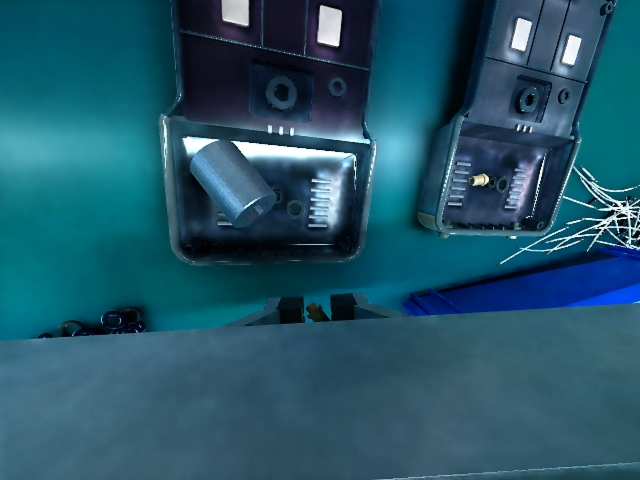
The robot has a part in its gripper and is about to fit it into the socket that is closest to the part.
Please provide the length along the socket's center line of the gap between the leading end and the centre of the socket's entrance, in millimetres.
44.8

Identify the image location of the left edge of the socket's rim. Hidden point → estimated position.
(244, 220)

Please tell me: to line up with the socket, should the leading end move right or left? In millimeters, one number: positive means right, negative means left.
6.9

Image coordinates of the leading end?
(309, 304)

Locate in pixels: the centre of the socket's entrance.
(256, 211)

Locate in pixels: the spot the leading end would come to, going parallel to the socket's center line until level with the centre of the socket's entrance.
(247, 227)

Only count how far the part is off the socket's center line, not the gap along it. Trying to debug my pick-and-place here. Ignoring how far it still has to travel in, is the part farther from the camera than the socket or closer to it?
Farther

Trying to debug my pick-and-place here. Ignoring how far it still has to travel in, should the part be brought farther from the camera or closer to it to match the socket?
Closer

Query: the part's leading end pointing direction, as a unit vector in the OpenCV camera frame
[-0.64, -0.76, 0.13]

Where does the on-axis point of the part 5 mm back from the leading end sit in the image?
(316, 313)

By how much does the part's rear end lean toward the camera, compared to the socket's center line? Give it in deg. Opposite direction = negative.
3

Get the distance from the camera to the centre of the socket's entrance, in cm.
10.7 cm
